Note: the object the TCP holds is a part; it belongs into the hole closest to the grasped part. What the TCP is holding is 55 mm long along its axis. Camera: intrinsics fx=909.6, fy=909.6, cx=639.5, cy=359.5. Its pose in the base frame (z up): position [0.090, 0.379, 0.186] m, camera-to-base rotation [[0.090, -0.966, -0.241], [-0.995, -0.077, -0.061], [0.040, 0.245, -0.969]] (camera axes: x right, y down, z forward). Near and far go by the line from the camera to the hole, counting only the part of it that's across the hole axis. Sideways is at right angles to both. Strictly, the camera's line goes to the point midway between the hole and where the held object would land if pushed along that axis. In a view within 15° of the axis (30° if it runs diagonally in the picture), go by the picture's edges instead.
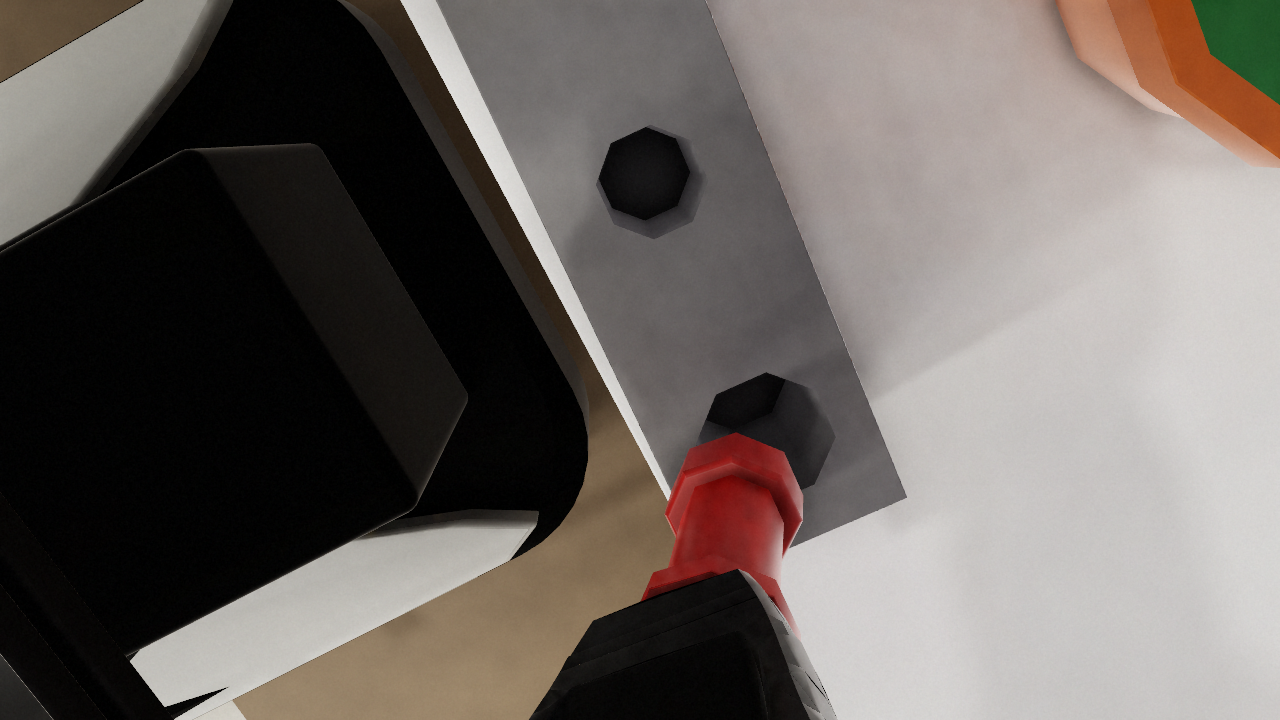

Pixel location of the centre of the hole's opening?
(766, 440)
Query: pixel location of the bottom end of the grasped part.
(737, 489)
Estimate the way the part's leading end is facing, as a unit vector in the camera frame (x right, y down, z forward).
[0.17, -0.33, 0.93]
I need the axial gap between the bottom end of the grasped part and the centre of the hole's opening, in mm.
8.2 mm
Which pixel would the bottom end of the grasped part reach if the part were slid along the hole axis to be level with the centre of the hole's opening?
(730, 470)
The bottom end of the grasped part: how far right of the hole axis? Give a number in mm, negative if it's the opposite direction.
-7.5
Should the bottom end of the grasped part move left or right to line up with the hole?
right
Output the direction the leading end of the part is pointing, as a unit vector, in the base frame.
[0.11, -0.20, -0.97]
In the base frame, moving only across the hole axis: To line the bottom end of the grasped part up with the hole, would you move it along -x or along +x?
+x
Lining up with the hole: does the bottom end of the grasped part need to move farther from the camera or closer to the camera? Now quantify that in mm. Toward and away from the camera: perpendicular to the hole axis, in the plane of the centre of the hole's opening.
closer, 2.4 mm
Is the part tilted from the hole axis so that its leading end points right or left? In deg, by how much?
right, 13°
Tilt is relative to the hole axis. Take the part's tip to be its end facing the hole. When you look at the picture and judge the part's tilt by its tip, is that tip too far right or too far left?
The tip is too far right.
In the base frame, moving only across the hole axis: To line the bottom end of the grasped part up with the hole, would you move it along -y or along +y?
-y
